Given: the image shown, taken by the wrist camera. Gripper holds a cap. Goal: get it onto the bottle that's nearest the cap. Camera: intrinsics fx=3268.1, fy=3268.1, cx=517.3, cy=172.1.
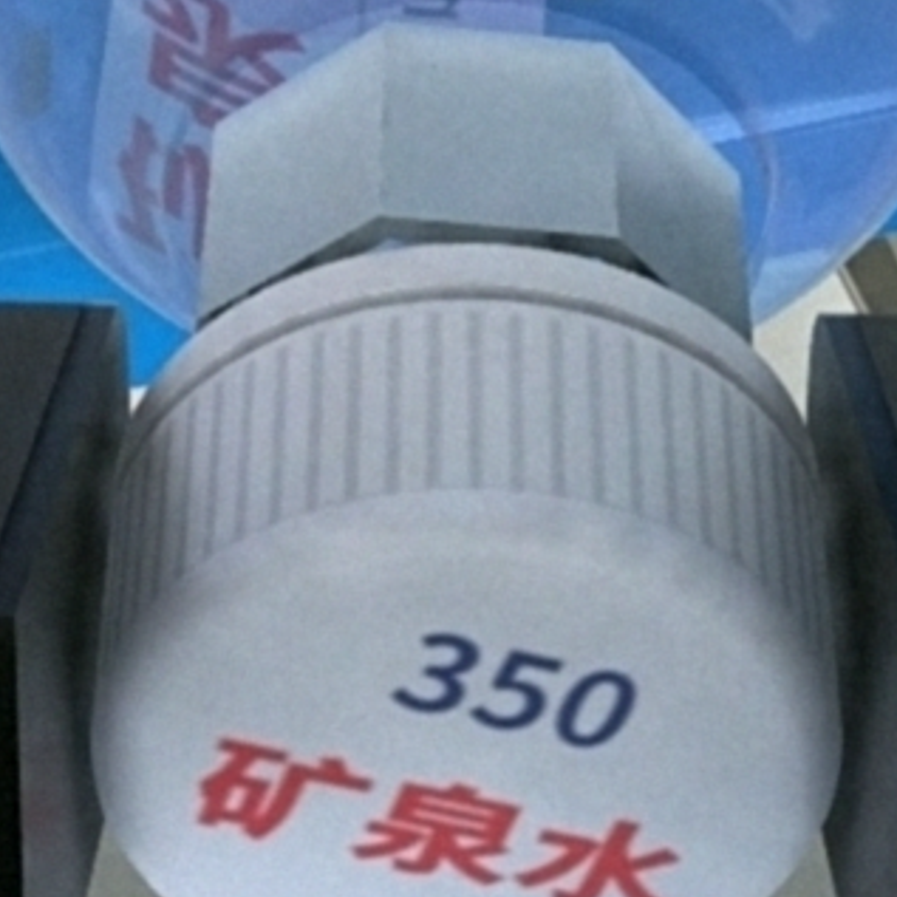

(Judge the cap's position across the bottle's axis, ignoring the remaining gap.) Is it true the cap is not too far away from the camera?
No
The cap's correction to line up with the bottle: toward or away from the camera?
Toward
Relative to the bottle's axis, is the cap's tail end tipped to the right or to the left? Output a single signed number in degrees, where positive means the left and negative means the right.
0
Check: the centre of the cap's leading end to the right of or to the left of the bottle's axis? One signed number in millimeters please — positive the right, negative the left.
0
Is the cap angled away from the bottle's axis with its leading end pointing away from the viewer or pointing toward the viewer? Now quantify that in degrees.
Away, 3 degrees
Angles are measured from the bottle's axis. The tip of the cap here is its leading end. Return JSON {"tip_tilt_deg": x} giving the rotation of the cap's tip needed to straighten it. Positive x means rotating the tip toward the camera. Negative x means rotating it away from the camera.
{"tip_tilt_deg": 3}
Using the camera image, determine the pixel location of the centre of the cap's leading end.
[466, 506]
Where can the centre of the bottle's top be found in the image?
[465, 423]
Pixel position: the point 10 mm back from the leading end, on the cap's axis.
[467, 666]
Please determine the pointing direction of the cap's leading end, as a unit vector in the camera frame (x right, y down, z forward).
[-0.01, -0.63, 0.77]
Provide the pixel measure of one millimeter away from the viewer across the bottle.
14.6
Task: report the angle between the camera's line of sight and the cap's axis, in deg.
45 degrees
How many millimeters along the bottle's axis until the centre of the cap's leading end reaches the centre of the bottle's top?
2 mm
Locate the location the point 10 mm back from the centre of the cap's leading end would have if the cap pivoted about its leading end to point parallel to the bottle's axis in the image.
[466, 675]
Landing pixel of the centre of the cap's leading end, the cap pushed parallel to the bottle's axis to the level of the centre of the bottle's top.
[467, 471]
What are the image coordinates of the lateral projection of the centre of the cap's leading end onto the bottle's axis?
[465, 458]
